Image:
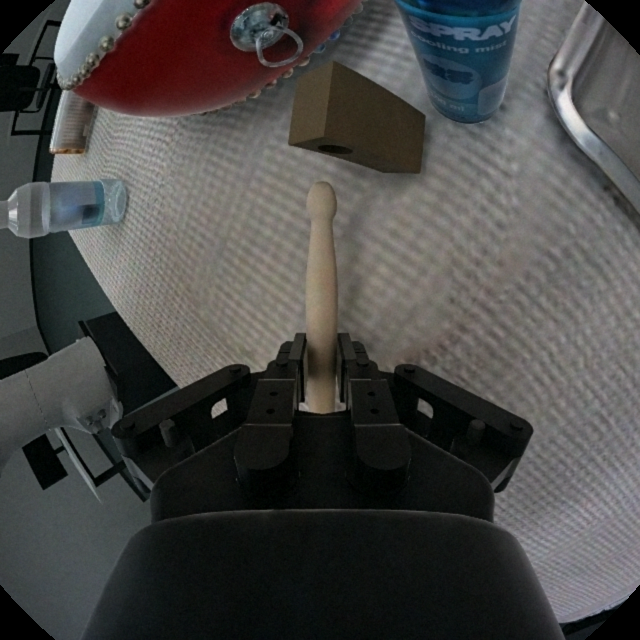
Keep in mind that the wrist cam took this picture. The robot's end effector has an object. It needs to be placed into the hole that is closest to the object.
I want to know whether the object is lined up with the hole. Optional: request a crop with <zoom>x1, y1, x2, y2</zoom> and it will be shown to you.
<zoom>230, 130, 450, 350</zoom>
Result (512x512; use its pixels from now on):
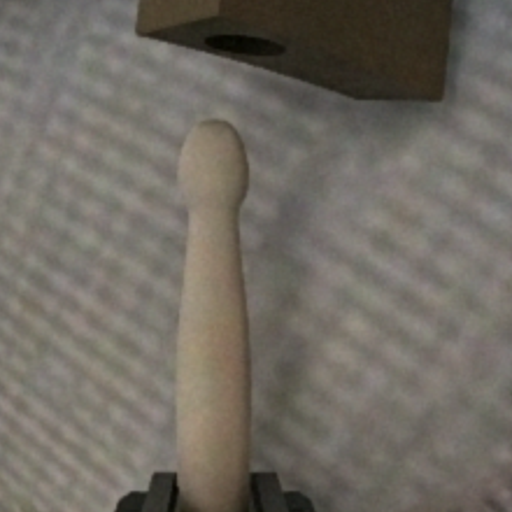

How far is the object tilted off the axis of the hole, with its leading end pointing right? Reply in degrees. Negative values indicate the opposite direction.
-7

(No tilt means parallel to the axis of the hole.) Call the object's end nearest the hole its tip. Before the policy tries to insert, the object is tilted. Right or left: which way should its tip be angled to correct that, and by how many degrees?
Right, 7 degrees

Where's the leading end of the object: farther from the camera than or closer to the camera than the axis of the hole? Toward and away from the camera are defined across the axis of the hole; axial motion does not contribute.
farther

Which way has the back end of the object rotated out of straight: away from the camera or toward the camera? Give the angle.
Away from the camera, 3°

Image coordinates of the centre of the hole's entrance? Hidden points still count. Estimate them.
[245, 45]

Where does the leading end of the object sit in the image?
[213, 119]

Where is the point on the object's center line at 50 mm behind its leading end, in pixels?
[214, 371]

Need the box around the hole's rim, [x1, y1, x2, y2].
[203, 34, 286, 55]

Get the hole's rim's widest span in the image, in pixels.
83 px

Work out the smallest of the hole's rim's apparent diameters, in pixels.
19 px

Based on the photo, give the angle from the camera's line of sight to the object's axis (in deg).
85°

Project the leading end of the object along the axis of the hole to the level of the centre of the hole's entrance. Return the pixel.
[221, 53]
